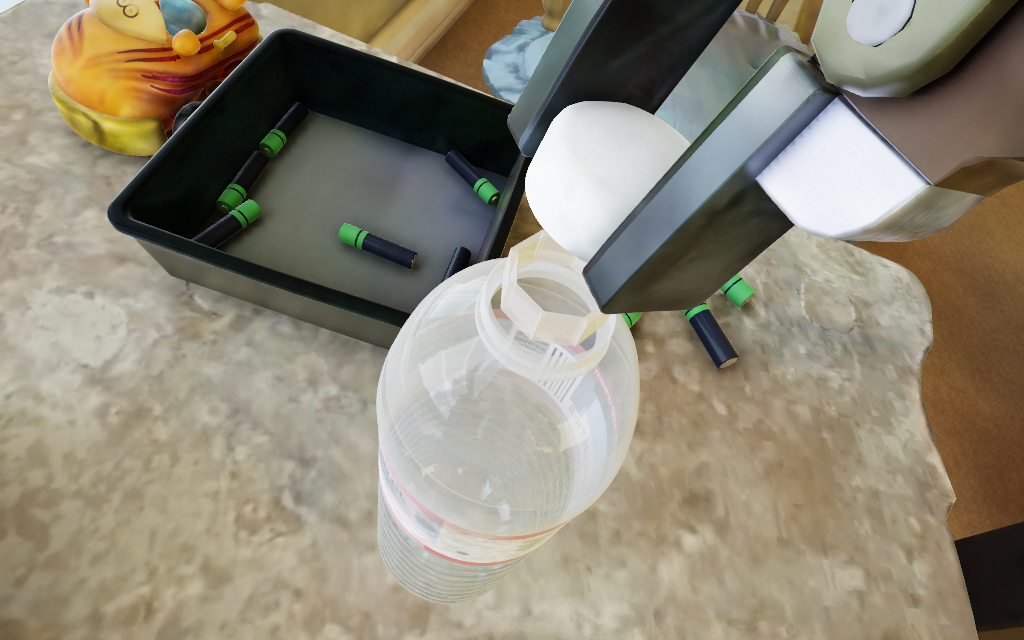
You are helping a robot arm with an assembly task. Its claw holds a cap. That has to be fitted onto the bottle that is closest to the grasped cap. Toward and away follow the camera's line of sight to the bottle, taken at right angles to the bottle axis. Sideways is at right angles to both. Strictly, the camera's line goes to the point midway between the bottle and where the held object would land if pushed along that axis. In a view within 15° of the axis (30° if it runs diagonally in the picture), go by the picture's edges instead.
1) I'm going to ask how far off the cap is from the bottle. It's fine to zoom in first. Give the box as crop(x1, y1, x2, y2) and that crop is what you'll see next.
crop(450, 130, 720, 400)
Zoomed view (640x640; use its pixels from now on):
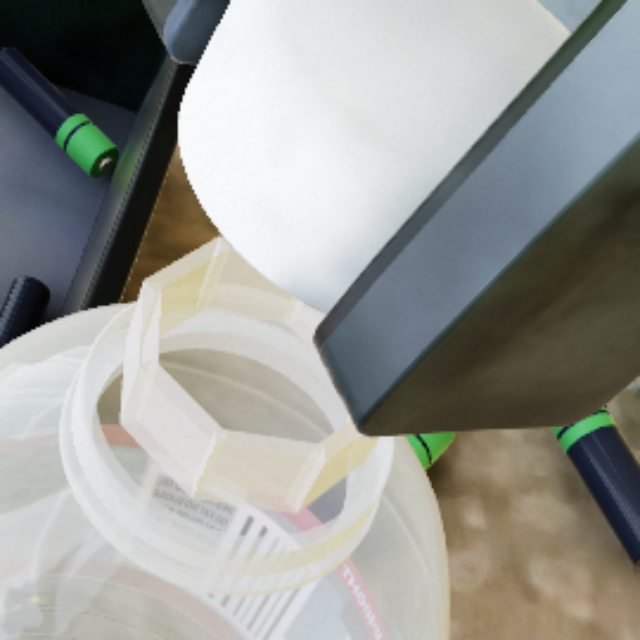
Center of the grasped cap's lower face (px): [366, 183]
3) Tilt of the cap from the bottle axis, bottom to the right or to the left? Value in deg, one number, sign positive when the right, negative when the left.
-6
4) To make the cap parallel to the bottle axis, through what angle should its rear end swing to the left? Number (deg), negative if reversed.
6
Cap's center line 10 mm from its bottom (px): [440, 69]
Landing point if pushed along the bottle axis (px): [291, 342]
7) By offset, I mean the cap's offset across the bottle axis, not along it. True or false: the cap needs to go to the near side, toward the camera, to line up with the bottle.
True
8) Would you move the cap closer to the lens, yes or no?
Yes
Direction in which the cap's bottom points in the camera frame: [-0.32, 0.54, 0.78]
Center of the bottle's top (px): [269, 343]
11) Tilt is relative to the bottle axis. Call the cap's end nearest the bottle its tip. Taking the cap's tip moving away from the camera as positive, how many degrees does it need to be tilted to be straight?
4°
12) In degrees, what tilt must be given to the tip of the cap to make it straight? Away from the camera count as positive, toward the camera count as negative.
+4°
